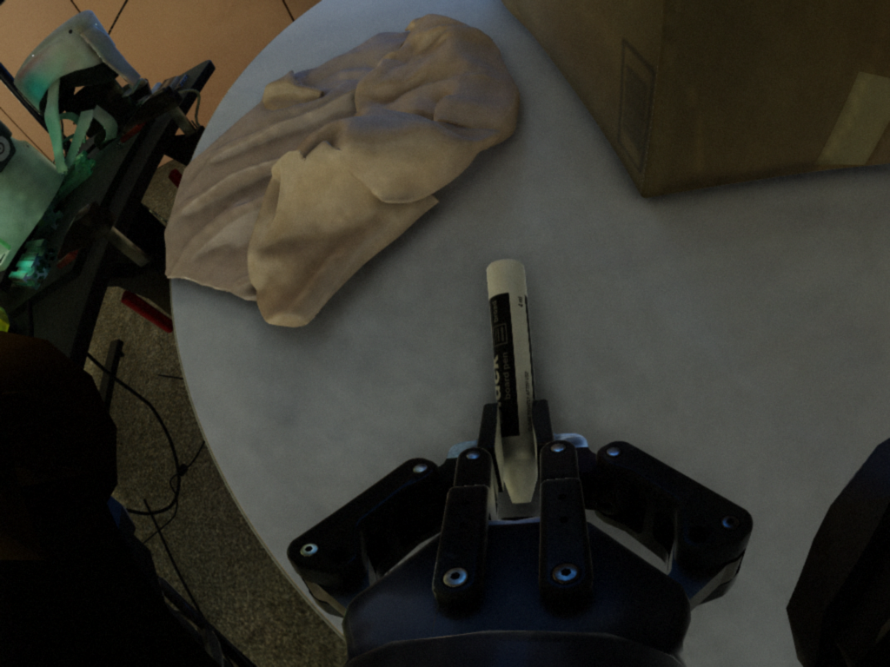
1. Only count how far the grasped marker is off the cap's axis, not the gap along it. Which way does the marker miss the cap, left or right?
right

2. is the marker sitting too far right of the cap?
yes

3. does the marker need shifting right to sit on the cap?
no

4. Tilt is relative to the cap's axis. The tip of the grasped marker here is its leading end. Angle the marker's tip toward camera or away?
toward
